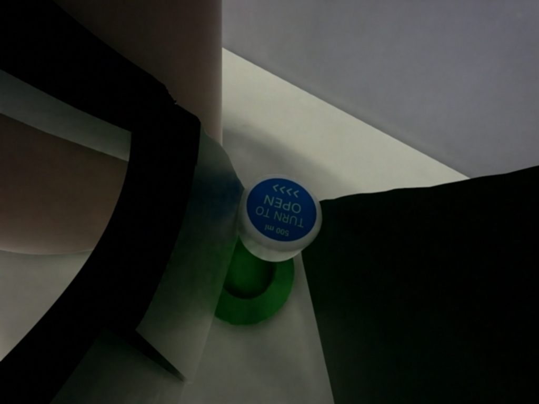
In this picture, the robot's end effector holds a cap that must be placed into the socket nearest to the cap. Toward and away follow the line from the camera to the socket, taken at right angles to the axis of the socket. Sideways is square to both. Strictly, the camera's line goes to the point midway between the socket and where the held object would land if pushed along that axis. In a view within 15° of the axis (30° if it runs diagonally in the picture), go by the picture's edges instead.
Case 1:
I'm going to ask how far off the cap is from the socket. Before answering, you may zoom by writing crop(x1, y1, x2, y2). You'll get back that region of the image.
crop(140, 170, 330, 360)
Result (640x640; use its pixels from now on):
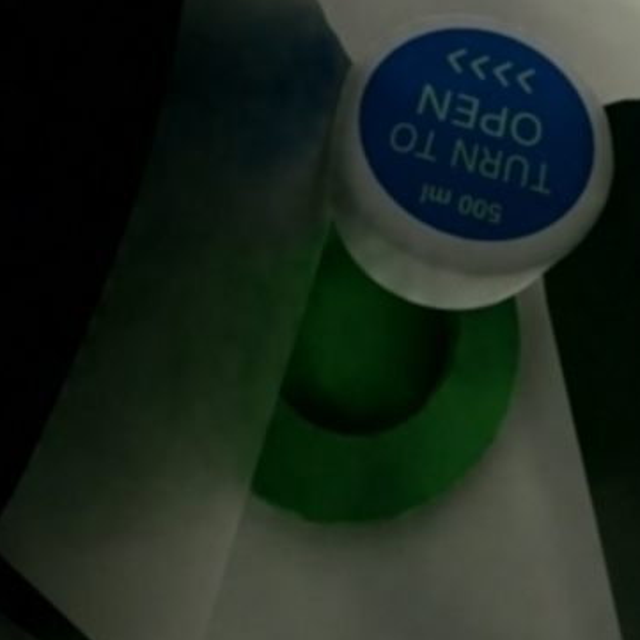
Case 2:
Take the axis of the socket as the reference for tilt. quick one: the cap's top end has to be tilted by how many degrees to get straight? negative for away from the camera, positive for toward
-3°
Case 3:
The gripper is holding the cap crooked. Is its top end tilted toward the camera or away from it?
toward
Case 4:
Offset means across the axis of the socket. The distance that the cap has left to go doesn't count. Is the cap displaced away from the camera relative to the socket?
Yes
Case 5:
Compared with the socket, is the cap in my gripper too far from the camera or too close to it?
It's too far from the camera.
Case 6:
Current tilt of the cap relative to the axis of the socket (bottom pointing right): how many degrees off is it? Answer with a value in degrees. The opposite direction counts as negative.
0
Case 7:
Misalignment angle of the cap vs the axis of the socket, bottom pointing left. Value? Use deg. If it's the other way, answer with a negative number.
0
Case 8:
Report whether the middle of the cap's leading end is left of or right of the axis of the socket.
right
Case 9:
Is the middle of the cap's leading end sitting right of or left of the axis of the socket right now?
right
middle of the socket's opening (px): x=364, y=320
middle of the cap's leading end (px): x=450, y=184
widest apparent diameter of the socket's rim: 210 px
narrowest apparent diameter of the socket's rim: 196 px
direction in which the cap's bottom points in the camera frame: [-0.16, 0.50, 0.85]
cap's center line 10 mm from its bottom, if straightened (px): x=467, y=147
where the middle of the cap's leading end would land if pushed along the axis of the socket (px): x=414, y=260
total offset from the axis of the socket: 13.0 mm
